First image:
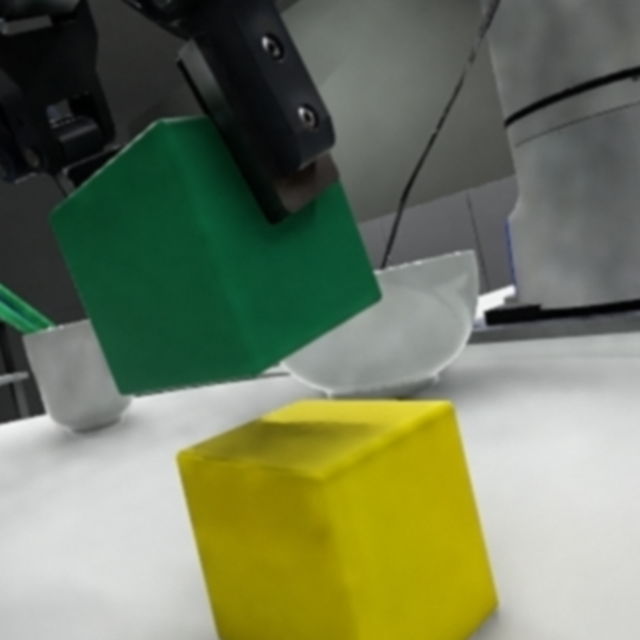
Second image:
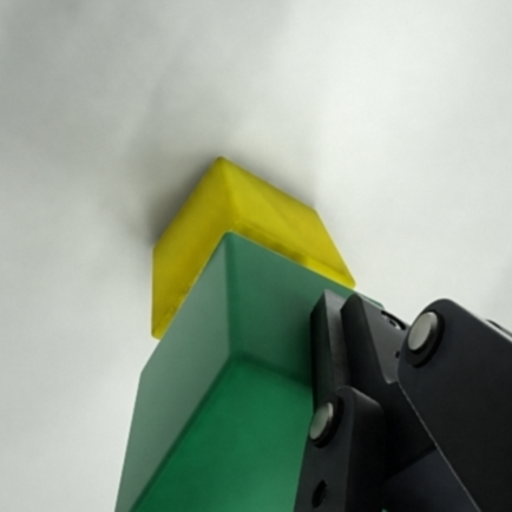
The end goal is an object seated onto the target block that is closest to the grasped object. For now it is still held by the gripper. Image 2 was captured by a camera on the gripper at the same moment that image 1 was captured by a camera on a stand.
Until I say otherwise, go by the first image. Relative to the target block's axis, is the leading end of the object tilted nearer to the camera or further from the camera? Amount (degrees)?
Further, 3 deg
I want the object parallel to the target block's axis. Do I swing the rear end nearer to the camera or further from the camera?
Further
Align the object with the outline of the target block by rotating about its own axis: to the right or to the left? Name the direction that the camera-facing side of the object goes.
Left
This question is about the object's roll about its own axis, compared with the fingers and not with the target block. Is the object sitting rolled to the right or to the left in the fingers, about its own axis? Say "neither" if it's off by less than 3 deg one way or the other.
neither
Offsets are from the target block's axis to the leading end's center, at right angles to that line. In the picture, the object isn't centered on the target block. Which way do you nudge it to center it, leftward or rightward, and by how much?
Rightward, 9.5 mm
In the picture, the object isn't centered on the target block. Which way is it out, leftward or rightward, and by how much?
Leftward, 9.5 mm
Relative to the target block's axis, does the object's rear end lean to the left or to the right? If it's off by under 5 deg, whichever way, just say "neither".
Left
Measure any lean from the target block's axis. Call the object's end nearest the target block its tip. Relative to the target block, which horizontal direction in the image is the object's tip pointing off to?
Right
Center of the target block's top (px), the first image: (306, 427)
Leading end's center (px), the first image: (249, 350)
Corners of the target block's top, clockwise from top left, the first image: (171, 452), (301, 398), (456, 399), (316, 476)
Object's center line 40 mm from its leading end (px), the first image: (190, 197)
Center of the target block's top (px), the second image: (256, 311)
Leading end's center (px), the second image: (261, 337)
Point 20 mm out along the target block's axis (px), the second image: (268, 358)
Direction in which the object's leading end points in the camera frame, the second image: [-0.10, -0.32, 0.94]
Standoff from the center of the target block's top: 21.3 mm
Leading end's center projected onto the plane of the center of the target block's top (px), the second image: (249, 289)
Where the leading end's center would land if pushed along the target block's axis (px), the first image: (268, 434)
